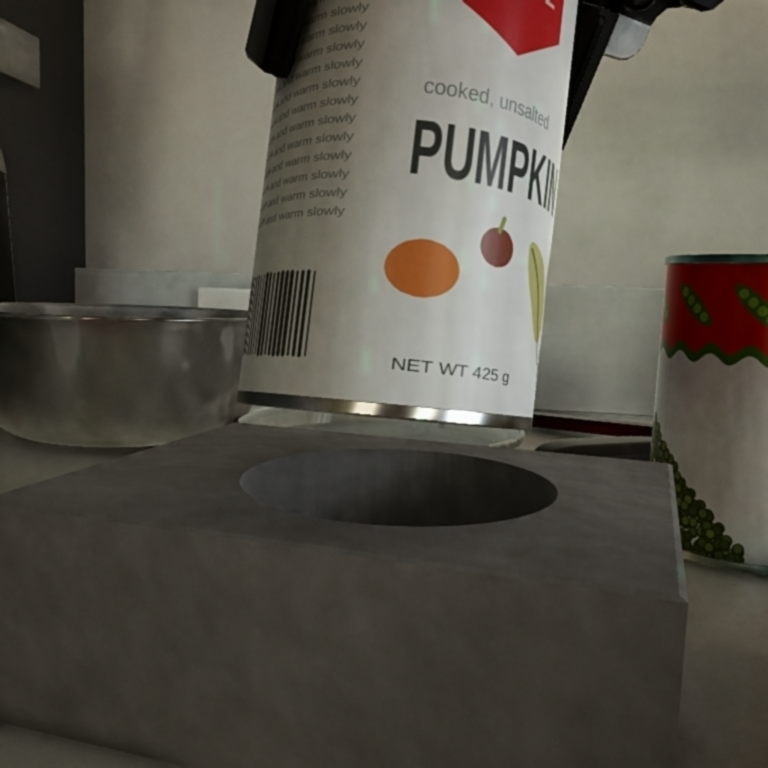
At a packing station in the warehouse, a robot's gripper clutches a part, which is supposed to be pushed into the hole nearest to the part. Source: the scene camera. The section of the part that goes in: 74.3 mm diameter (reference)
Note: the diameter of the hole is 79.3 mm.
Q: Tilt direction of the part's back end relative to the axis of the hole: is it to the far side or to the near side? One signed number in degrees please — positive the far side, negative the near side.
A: 9
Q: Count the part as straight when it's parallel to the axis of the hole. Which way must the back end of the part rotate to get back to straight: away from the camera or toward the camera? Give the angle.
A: Toward the camera, 9°
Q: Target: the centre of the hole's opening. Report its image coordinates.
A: (398, 480)
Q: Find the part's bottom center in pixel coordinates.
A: (383, 418)
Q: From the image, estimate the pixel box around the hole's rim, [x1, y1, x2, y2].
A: [239, 448, 556, 526]
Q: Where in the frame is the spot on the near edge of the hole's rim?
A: (399, 526)
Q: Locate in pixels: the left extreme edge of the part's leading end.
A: (236, 402)
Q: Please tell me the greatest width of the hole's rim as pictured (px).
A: 317
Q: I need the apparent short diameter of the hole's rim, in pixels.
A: 77
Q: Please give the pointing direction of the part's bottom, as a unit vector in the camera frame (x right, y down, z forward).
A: [-0.11, 0.99, -0.03]
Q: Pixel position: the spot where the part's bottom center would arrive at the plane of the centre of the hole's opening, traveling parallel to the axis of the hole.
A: (381, 477)
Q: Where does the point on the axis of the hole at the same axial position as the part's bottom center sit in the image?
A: (401, 420)
